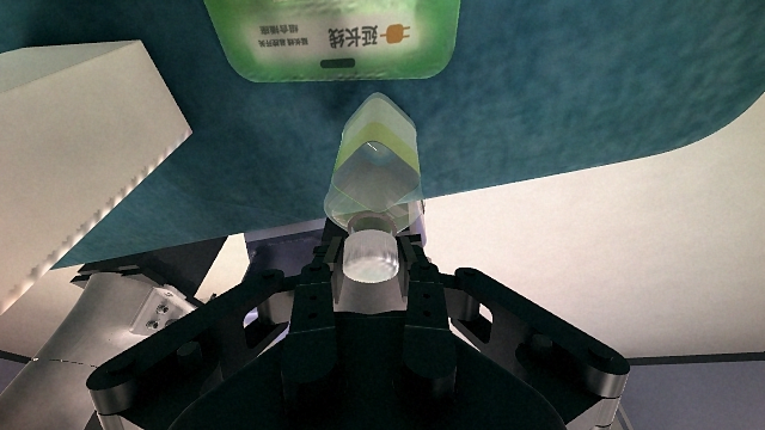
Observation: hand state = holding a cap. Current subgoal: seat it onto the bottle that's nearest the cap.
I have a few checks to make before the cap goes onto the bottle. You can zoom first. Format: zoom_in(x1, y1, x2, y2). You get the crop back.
zoom_in(310, 180, 430, 300)
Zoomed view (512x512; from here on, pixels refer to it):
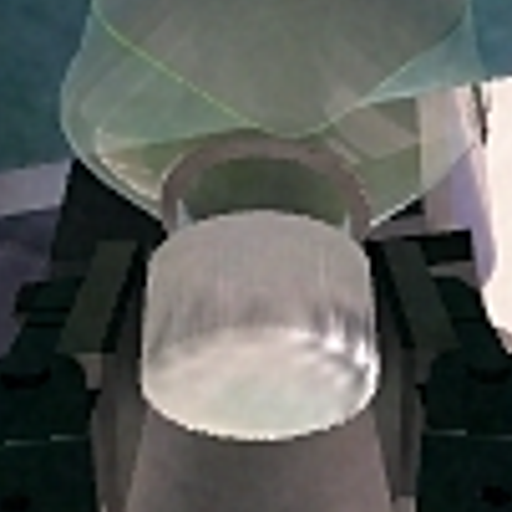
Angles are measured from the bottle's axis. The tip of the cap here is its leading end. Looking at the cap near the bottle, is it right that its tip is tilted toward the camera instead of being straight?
Yes
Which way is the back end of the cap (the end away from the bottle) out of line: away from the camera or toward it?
Away from the camera
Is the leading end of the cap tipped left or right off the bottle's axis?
left
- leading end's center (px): (259, 277)
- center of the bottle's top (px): (265, 216)
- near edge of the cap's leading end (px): (265, 210)
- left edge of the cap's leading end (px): (147, 275)
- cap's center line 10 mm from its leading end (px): (259, 339)
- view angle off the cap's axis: 57°
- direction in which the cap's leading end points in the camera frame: [-0.03, -0.77, 0.64]
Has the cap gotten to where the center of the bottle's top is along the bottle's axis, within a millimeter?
no
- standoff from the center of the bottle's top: 11.5 mm
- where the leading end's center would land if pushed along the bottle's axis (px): (264, 215)
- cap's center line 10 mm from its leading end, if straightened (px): (255, 336)
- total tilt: 5°
